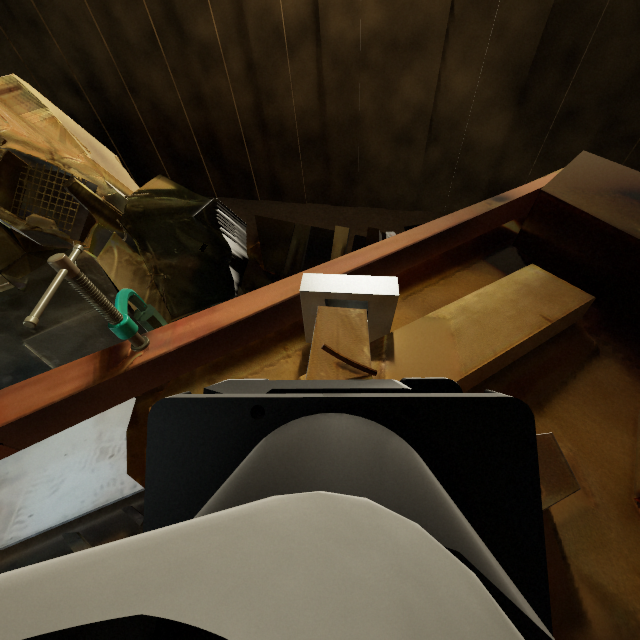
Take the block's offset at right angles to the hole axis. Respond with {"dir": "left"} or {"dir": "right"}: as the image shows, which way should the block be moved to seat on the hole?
{"dir": "right"}
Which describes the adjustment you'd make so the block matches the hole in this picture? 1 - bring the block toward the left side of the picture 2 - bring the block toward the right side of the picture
2
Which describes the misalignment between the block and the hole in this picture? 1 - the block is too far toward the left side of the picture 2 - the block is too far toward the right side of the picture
1
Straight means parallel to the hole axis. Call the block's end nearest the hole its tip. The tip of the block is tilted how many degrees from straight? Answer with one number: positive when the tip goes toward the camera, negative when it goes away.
-13.4°
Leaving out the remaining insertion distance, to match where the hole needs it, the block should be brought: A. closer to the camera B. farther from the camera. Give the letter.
B
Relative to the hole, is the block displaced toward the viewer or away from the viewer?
Toward the viewer
